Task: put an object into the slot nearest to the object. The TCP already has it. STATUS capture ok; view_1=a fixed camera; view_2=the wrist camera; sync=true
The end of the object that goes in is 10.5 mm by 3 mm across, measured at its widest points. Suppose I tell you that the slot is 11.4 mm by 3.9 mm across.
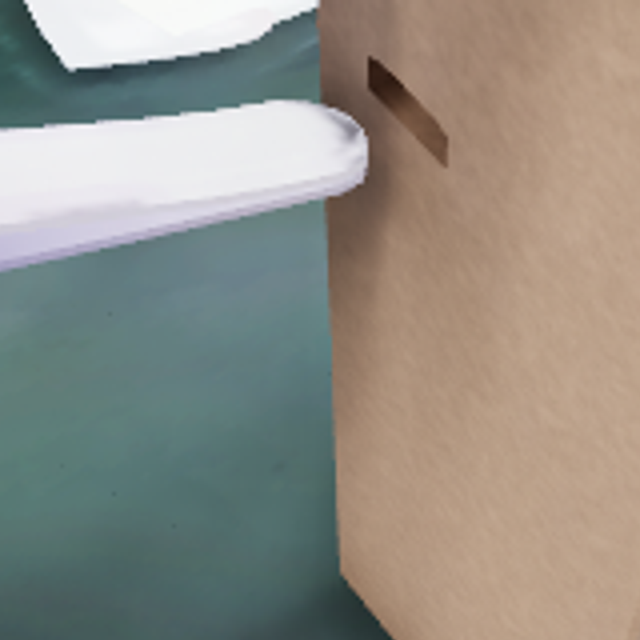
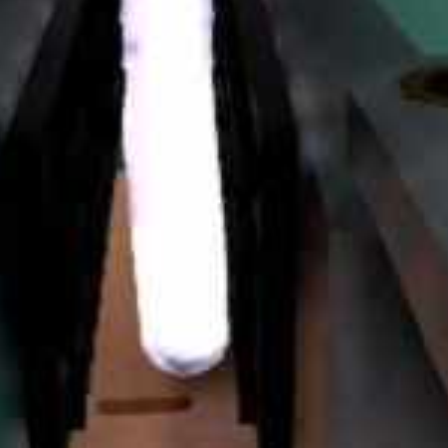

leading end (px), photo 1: (355, 135)
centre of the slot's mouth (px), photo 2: (144, 406)
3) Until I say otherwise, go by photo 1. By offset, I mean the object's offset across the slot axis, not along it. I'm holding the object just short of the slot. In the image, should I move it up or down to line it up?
up
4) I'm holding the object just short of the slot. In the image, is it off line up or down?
down
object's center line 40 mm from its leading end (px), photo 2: (167, 71)
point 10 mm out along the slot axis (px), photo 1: (299, 146)
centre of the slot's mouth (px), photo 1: (407, 109)
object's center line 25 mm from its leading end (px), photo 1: (69, 183)
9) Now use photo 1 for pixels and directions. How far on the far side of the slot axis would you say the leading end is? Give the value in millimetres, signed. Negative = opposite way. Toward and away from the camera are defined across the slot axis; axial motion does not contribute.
7.9
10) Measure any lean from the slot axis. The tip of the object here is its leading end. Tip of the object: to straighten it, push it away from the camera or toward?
Toward
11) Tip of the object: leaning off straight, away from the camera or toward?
Away
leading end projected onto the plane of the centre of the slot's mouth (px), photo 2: (187, 380)
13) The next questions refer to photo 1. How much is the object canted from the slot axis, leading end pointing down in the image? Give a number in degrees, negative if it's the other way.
8
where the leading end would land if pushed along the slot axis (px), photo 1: (371, 130)
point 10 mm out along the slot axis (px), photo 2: (138, 330)
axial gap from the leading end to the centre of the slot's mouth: 1.6 mm
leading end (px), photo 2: (186, 368)
